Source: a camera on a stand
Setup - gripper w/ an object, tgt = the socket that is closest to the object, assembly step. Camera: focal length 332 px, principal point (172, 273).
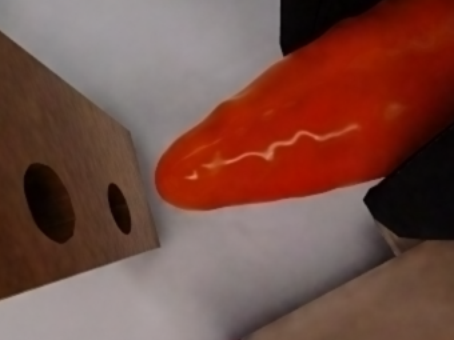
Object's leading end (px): (156, 189)
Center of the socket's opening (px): (51, 203)
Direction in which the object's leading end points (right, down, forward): [-0.93, 0.35, 0.14]
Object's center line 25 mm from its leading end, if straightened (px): (277, 152)
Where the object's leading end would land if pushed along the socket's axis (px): (56, 220)
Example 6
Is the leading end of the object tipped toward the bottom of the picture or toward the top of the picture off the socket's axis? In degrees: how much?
Down, 5°
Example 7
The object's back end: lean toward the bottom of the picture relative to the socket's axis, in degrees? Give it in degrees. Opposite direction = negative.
-5
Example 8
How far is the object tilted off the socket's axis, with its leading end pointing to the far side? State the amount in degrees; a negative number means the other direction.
-7
